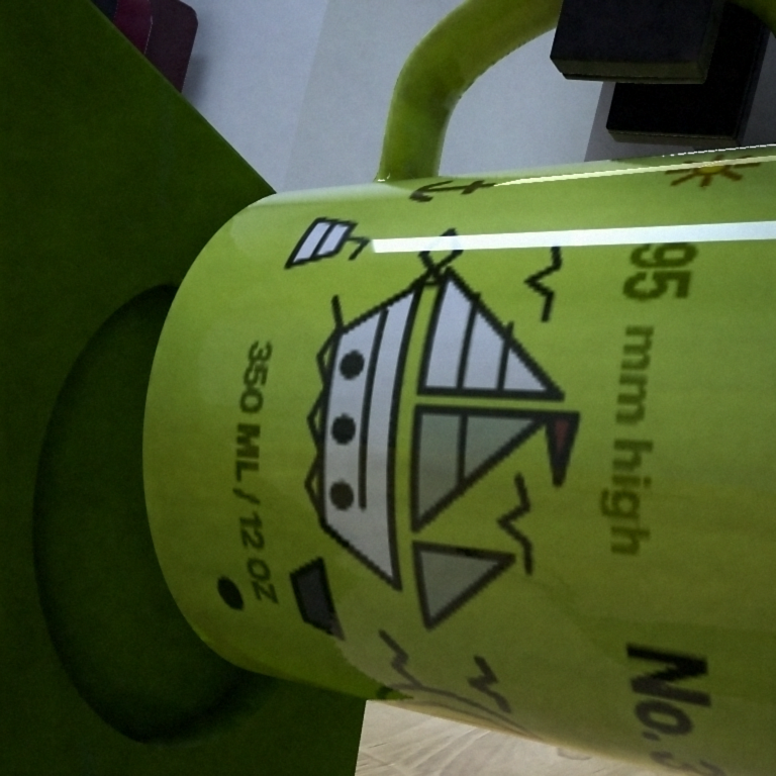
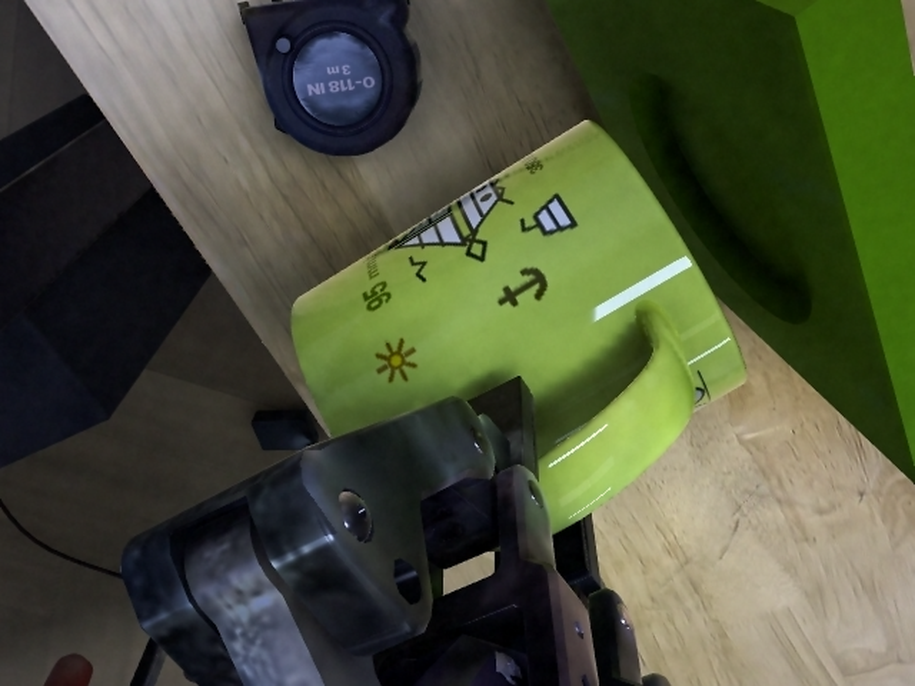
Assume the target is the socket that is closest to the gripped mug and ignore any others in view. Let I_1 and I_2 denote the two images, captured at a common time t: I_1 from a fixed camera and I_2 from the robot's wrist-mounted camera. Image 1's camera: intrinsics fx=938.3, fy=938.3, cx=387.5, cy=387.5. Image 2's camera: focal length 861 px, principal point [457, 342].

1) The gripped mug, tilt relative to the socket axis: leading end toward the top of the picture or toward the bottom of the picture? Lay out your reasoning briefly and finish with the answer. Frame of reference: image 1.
Leading end at [310, 430]
50 mm back along its center line: [581, 449]
If it were straight, that would be at [584, 423]
The difference has a component of 26.4 px toward the bottom of the picture
At about 6.59 px/mm, that's 26.4 / 6.59 = 4.0 mm
Its back end leans asin(4.0 / 50) = 5° that way, so its leading end points toward the top of the picture
Answer: up
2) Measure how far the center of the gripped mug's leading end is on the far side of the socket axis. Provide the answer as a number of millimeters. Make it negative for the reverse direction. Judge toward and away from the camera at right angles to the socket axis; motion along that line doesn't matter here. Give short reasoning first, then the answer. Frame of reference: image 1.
Image 1: leading end at [310, 430], socket at [216, 506]
Image 2: leading end at [664, 250], socket at [713, 201]
Let g be the gap along the axis, d the offset away from image 1's camera, and s the offset downward in image 1
s ≈ -13.8 mm
In image 1 it looks 15.9 mm out along the axis: 0.78 g + 0.63 d + 0.03 s = 15.9
In image 2 it looks 3.8 mm across the axis (down is positive): 0.93 d - 0.36 s = 3.8
Solving: g = 21.9 mm, d = -1.3 mm
Answer: -1.3
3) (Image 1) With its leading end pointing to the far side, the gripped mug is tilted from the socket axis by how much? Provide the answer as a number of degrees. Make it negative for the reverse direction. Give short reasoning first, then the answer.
Leading end at [310, 430]
50 mm back along its center line: [581, 449]
If it were straight, that would be at [584, 423]
The difference has a component of 2.5 px to the near side
At about 1.95 px/mm, that's 2.5 / 1.95 = 1.3 mm
Its back end leans asin(1.3 / 50) = 1° that way, so its leading end points to the far side
Answer: +1
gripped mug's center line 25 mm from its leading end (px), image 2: [585, 297]
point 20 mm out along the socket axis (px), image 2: [655, 240]
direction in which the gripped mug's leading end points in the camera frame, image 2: [0.85, -0.51, -0.14]
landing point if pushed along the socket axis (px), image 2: [732, 205]
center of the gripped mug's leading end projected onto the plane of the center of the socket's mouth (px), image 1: [212, 433]
